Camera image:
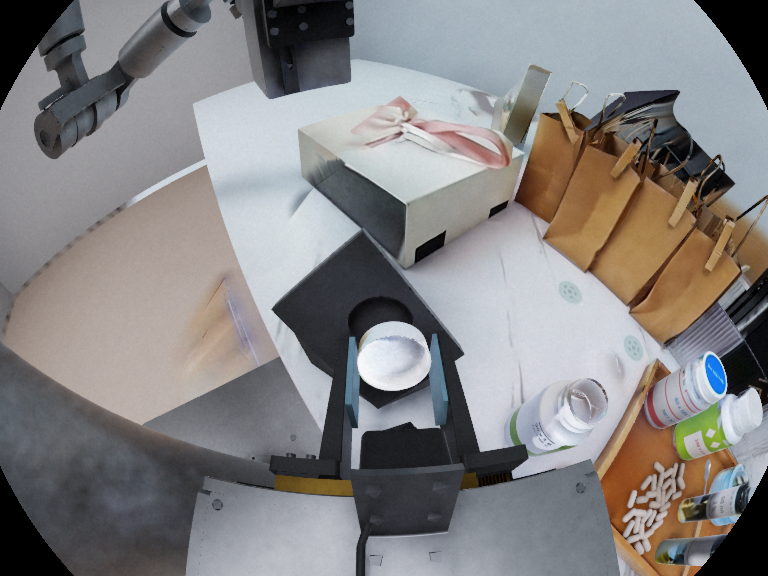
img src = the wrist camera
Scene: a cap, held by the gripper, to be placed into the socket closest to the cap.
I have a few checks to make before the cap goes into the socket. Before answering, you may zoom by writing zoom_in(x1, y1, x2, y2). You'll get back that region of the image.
zoom_in(340, 200, 520, 380)
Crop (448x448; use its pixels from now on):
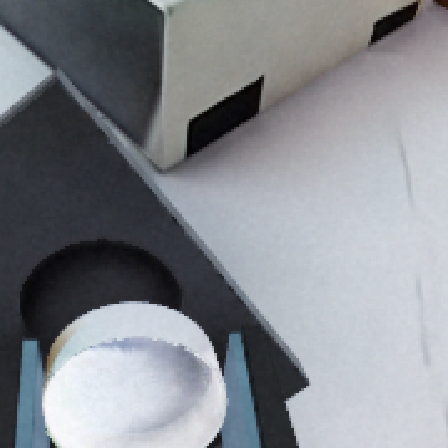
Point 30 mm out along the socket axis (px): (102, 388)
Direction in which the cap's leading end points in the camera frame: [-0.02, -0.45, 0.89]
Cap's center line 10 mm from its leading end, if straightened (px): (133, 396)
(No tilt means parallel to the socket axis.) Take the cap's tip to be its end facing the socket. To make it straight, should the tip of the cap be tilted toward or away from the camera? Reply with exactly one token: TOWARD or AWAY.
AWAY
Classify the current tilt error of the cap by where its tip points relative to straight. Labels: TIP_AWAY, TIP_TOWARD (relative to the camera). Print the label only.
TIP_TOWARD
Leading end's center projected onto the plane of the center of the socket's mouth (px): (128, 338)
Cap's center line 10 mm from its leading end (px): (133, 400)
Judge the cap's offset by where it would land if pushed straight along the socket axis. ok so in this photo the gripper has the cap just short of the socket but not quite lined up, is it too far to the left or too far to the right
too far to the right
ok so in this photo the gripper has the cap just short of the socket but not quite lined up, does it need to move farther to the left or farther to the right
farther to the left
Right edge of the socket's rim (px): (184, 312)
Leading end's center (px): (131, 371)
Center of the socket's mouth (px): (100, 318)
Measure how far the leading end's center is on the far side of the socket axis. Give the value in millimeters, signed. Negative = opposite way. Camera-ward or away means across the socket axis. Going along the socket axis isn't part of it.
+6.2
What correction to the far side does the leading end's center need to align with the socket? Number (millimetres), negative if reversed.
-6.2
